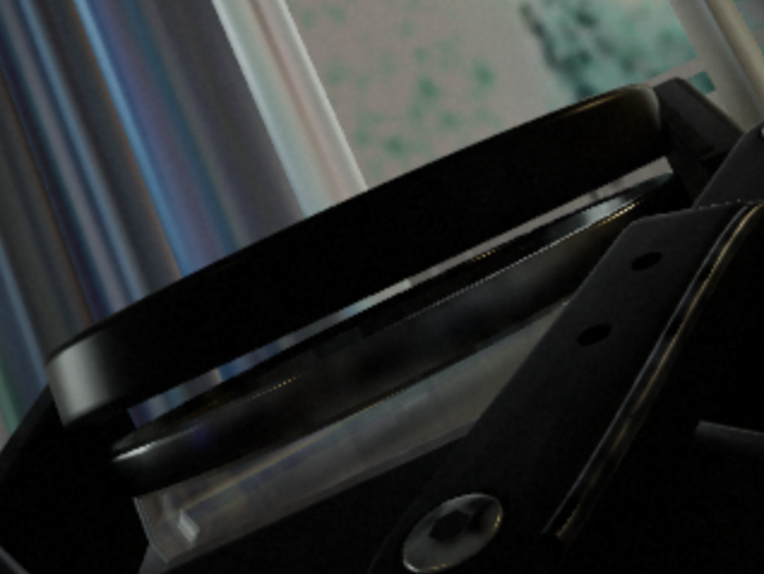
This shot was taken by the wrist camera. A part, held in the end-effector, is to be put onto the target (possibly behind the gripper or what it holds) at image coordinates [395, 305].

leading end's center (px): [386, 285]
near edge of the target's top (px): [402, 321]
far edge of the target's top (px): [391, 296]
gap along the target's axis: 2.5 mm
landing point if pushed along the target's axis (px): [394, 304]
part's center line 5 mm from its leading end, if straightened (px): [370, 248]
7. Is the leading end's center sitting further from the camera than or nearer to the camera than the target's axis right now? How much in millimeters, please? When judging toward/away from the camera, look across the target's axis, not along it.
Unclear from this view: somewhere between 22.0 mm nearer and 8.0 mm further. I'd look again from closer, or from another side.
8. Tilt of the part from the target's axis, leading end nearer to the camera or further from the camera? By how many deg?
nearer, 1 degree
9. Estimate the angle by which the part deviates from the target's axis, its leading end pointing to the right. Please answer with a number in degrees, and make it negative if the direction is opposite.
-1
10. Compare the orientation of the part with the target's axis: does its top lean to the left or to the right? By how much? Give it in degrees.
right, 1 degree
